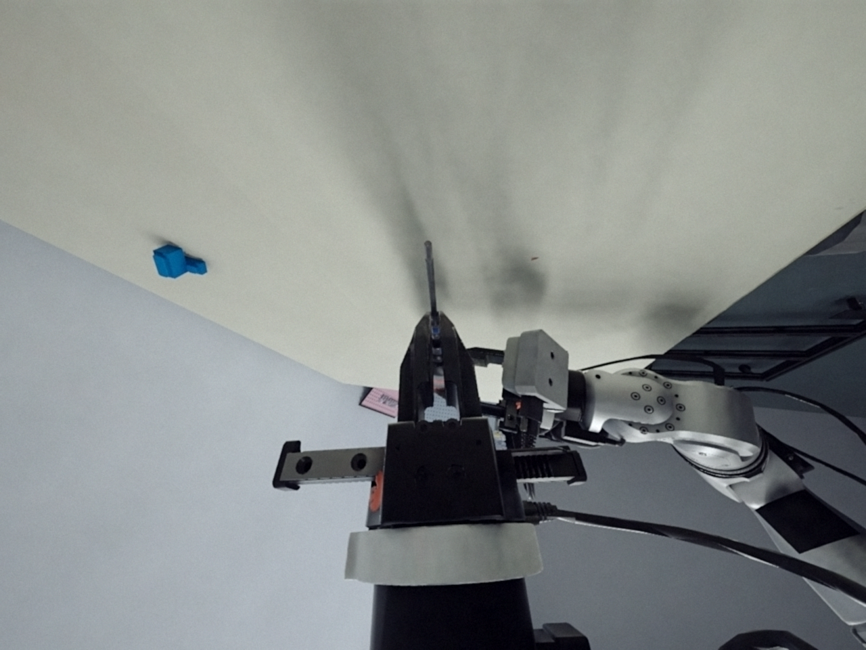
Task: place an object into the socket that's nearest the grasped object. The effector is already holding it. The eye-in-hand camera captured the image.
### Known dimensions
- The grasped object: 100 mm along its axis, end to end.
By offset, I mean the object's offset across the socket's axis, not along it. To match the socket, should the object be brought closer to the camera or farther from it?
Closer
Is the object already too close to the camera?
No
